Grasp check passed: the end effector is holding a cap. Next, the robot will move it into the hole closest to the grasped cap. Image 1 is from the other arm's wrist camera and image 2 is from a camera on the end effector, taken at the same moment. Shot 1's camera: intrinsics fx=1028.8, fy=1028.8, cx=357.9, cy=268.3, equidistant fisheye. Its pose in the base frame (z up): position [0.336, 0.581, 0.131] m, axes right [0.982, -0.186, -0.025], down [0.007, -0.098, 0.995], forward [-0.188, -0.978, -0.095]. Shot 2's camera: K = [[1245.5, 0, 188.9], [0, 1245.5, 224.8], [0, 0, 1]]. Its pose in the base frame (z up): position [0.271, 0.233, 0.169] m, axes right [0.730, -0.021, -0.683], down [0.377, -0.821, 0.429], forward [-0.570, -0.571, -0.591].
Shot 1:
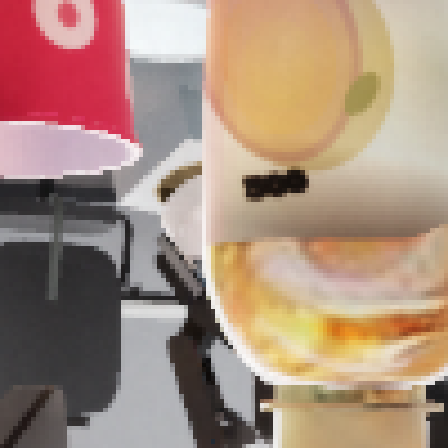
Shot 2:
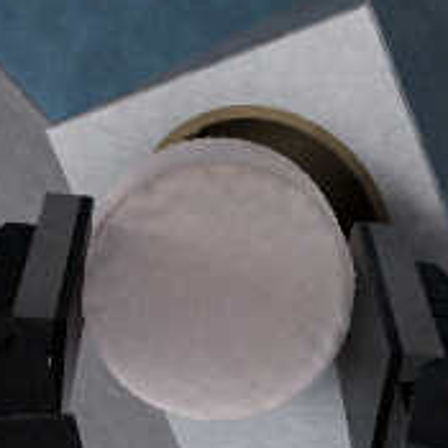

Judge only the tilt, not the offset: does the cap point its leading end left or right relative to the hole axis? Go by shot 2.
left
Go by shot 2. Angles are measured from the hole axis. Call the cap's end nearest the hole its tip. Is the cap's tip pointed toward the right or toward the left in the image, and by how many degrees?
Toward the left, 23°
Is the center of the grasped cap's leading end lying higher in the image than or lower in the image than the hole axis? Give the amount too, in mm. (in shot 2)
0.6 mm lower
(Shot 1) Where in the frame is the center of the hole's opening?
(198, 186)
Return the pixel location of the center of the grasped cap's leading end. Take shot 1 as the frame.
(196, 205)
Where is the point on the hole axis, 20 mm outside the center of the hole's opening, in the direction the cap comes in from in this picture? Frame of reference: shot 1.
(206, 221)
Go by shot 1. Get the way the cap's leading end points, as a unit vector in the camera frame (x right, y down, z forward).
[-0.57, -0.65, 0.50]
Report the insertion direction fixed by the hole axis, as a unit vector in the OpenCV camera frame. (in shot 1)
[-0.25, -0.87, 0.41]
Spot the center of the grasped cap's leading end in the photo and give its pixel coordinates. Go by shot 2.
(214, 260)
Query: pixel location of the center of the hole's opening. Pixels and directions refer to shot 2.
(256, 241)
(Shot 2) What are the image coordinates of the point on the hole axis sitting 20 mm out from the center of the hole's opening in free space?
(210, 283)
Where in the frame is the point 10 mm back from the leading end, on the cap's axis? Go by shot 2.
(216, 281)
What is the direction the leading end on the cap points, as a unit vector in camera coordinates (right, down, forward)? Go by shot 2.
[-0.01, -0.27, 0.96]
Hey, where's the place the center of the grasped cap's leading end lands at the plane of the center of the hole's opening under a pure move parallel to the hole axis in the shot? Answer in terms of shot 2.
(235, 242)
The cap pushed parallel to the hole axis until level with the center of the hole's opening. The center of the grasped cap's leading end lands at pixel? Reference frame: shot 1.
(193, 189)
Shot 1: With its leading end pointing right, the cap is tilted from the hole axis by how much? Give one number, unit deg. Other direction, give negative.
-20
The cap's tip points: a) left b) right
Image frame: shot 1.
a
